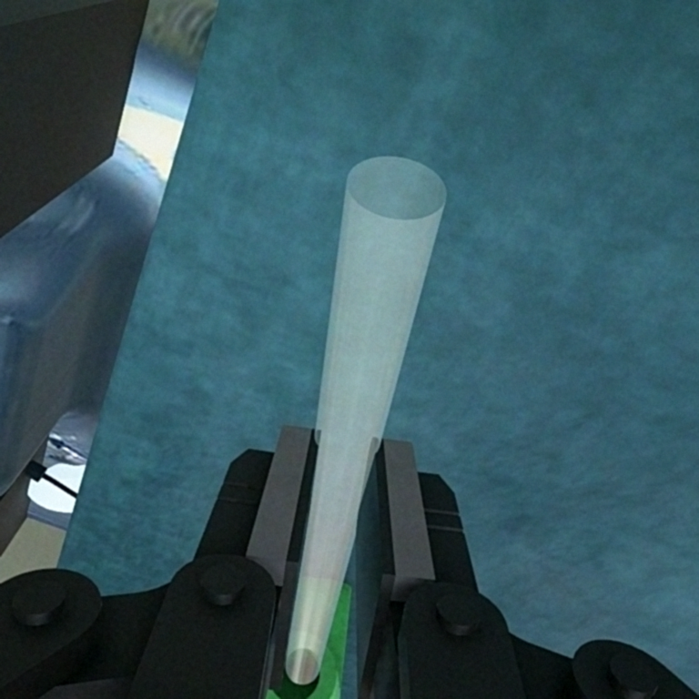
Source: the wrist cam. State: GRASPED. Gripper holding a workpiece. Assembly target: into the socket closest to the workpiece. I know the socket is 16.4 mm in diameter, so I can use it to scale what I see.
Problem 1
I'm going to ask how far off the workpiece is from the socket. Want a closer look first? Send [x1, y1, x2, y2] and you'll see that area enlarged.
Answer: [250, 569, 380, 699]
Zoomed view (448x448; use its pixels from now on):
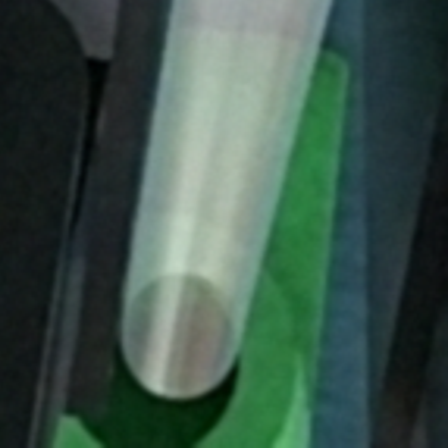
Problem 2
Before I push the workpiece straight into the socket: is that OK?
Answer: No. Tilt the workpiece's back end 7 degrees left and 2 degrees down in the image, pivoting on its leading end. Shift the workpiece 3.0 mm left. Then slide it straight in.
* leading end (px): (180, 334)
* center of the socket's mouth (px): (151, 363)
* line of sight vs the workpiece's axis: 15 degrees
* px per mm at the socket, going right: 10.6
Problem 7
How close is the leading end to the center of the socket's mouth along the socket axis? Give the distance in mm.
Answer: Can't tell exactly when looking along the axis: about 0 to 12 mm. A look from the side would help.
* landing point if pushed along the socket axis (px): (184, 345)
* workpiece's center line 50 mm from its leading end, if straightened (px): (130, 182)
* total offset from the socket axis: 3.4 mm
